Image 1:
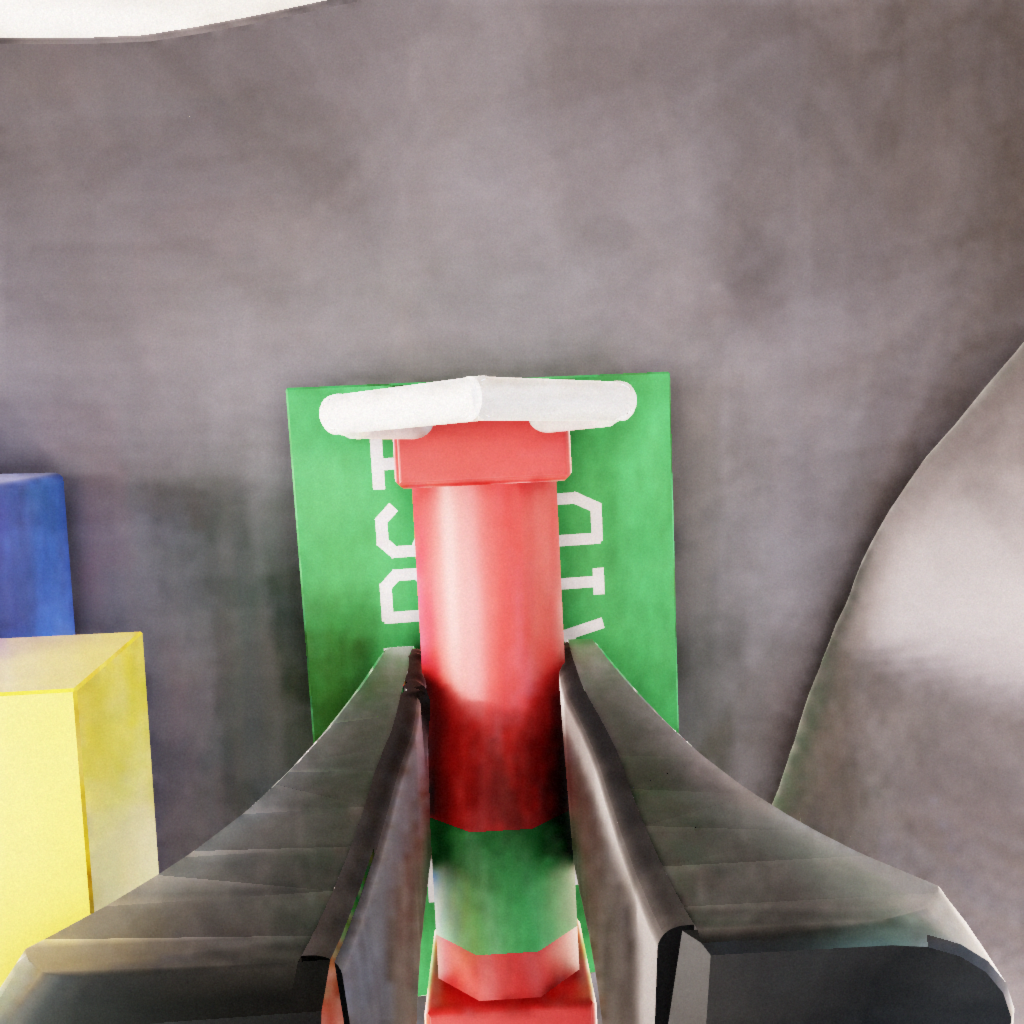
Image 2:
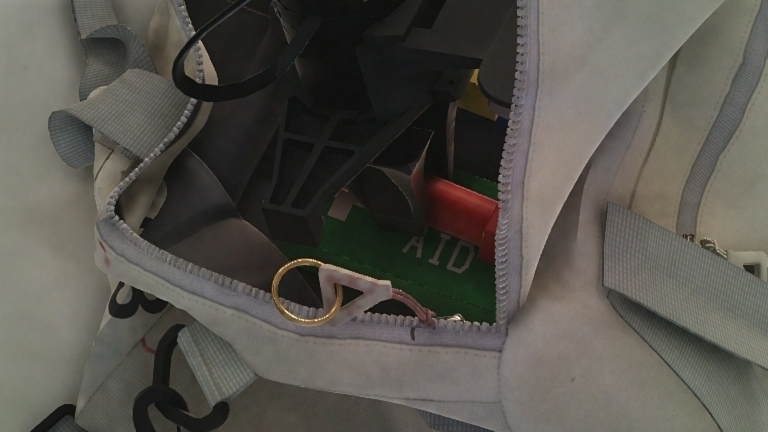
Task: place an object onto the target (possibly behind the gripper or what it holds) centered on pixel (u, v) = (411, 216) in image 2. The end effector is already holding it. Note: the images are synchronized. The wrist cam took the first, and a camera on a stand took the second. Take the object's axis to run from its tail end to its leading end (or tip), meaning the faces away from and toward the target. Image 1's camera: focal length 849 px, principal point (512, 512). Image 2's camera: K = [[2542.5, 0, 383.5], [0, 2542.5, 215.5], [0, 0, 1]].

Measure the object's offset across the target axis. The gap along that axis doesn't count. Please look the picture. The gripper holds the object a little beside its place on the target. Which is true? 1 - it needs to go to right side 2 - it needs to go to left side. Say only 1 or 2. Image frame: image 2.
2
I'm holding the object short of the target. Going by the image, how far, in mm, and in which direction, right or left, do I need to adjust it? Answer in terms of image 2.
1 mm, left
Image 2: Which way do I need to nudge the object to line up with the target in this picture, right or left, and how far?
Left, 1 mm
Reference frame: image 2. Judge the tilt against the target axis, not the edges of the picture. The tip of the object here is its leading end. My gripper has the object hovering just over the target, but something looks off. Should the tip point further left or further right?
Further right.
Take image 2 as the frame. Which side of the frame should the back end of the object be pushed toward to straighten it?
Left
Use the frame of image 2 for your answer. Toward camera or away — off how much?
1 mm away from the camera.
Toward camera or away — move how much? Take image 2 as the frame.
1 mm toward the camera.
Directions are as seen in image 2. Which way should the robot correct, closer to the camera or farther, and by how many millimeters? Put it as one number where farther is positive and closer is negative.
-1 mm
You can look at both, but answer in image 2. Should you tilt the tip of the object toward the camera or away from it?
away
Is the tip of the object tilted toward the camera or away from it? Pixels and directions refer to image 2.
toward
